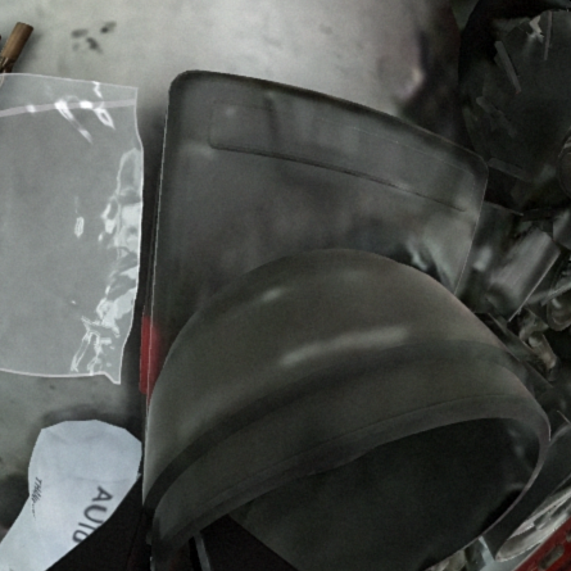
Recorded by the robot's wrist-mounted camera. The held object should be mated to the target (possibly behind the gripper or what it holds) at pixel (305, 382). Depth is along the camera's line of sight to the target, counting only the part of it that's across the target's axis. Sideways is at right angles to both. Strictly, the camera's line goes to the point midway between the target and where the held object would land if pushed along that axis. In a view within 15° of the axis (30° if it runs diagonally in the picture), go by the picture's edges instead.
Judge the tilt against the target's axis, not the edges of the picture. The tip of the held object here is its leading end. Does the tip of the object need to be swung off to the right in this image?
No.
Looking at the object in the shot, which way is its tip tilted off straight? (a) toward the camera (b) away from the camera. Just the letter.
a
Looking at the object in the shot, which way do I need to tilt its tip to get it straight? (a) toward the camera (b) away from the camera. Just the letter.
b
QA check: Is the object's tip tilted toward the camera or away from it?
The tip is tilted 4° toward the camera.
